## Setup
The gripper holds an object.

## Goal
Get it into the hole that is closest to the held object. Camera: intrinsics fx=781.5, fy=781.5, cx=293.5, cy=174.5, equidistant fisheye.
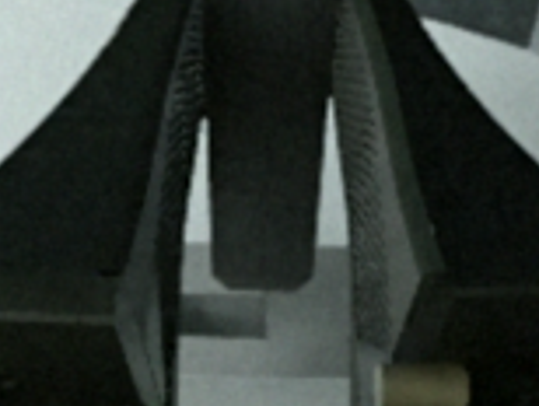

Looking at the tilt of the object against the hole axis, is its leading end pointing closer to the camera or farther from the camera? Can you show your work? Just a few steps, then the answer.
If it were straight, the object would be seen about 37° from end-on
It's seen about 41° from end-on
Its rear end leans 41 - 37 = 4° farther from the camera, so its leading end points closer to the camera
Answer: Closer
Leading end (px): (262, 283)
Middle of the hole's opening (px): (222, 315)
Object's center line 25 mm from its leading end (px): (264, 193)
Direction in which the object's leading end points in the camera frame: [-0.04, 0.75, 0.66]
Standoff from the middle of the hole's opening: 15.0 mm
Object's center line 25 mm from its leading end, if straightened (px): (266, 199)
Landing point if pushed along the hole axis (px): (260, 324)
